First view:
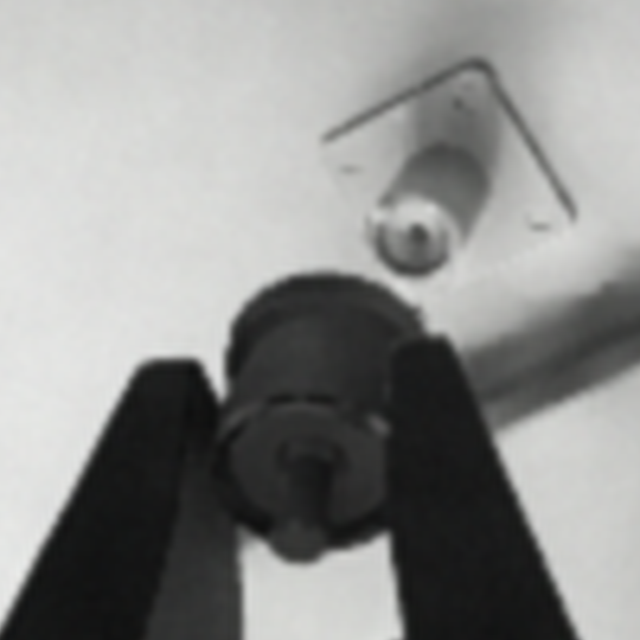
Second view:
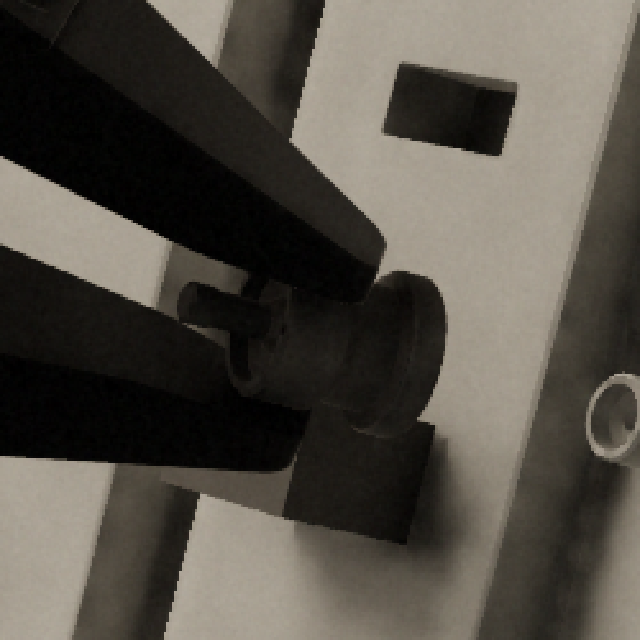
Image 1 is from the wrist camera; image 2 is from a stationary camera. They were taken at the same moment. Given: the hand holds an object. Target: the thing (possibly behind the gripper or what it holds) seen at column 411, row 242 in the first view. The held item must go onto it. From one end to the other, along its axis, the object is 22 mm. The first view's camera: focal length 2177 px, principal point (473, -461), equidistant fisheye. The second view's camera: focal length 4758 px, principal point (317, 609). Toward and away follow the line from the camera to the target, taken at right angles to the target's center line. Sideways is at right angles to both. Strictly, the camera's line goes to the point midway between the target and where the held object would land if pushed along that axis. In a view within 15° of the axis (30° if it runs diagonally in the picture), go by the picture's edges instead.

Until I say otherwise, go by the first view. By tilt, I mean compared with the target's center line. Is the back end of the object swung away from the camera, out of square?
Yes

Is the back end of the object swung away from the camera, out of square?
Yes

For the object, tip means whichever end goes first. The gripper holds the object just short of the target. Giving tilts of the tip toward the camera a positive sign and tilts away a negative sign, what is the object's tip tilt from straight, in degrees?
+7°

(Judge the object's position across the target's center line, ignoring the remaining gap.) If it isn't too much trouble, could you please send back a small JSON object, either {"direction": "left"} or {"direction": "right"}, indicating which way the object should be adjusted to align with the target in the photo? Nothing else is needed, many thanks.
{"direction": "right"}

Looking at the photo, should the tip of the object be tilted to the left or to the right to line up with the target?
To the right.

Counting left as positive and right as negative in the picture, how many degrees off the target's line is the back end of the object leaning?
-12°

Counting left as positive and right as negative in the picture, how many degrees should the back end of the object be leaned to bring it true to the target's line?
12°
